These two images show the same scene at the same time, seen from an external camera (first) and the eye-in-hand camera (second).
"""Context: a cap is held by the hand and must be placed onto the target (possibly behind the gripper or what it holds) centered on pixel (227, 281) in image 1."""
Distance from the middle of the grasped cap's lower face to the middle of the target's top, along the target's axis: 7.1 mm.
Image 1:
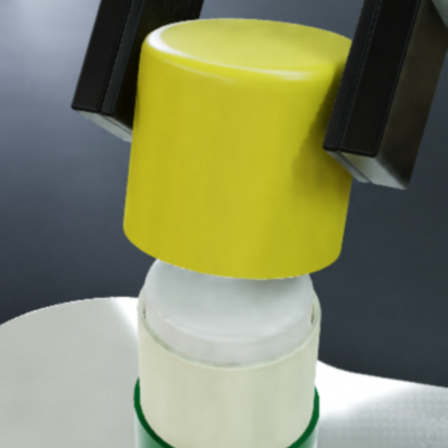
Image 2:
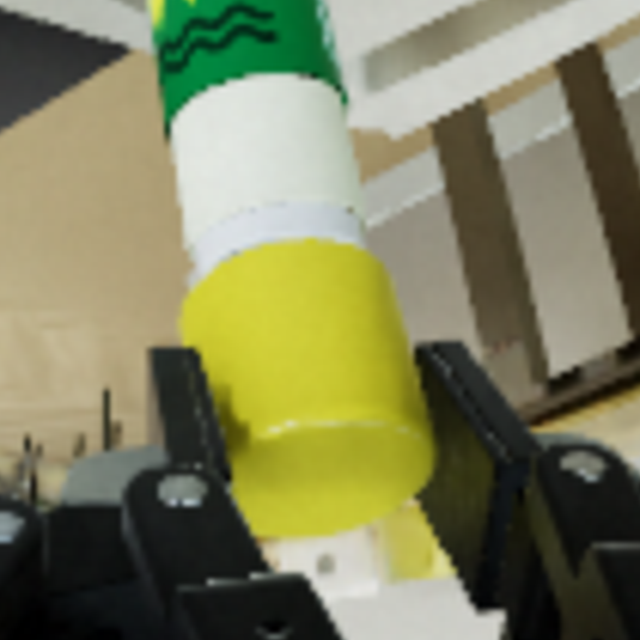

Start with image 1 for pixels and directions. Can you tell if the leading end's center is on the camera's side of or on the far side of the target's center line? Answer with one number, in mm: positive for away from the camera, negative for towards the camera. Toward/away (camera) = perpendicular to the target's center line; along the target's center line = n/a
+2.4

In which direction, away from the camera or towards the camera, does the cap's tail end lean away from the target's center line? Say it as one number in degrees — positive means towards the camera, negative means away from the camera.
-17

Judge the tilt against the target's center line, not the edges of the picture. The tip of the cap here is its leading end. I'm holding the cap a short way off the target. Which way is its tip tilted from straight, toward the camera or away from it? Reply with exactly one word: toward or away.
toward

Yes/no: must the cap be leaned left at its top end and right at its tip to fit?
yes

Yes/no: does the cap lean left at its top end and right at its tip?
no
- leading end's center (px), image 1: (229, 235)
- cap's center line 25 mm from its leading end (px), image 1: (250, 72)
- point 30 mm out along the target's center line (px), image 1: (230, 116)
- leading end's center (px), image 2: (287, 311)
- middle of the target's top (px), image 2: (283, 271)
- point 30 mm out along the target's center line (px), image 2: (312, 469)
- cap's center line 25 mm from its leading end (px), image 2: (317, 458)
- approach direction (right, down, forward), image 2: [-0.07, -0.87, 0.48]
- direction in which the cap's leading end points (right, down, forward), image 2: [-0.04, -0.68, 0.73]
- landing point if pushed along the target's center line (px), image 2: (280, 266)
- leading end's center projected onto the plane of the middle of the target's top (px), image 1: (228, 271)
